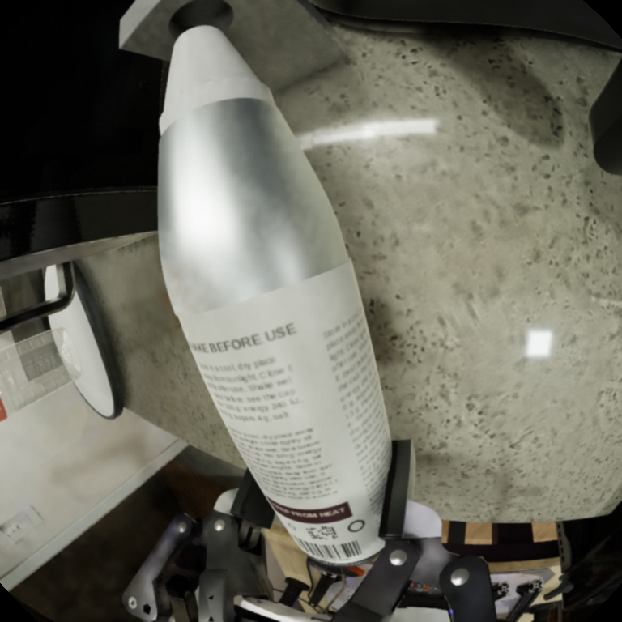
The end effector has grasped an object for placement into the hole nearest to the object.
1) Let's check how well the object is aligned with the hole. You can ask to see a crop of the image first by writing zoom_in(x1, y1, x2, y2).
zoom_in(110, 0, 370, 260)
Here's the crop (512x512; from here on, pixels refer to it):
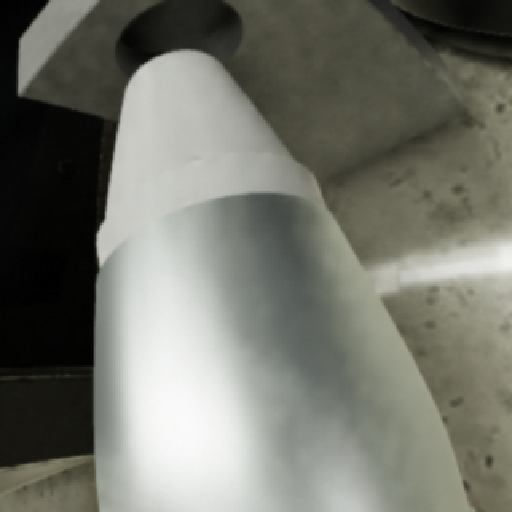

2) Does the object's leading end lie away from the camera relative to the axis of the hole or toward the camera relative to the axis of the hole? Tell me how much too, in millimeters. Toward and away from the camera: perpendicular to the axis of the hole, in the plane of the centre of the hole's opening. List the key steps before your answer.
Leading end at (173, 76), hole at (179, 43)
Gap along the axis ≈ 6.6 mm
Pushed straight in, it lands at (169, 57)
Its miss has a component of 11.2 px away from the camera
Scale that way ≈ 3.5 px/mm
Offset = 11.2 / 3.5 = 3.2 mm
So: away, 3.2 mm

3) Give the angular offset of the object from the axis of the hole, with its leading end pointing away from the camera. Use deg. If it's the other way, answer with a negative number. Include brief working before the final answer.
If it were straight, the object would be seen about 42° from end-on
It's seen about 45° from end-on
Its rear end leans 45 - 42 = 3° away from the camera, so its leading end points toward the camera
So: -3

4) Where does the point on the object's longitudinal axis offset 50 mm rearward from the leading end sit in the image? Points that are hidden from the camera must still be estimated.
(224, 290)

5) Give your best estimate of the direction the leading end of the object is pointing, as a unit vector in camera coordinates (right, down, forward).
[-0.27, -0.93, -0.23]

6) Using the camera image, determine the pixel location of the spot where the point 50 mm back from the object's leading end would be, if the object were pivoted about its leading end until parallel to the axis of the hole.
(222, 283)
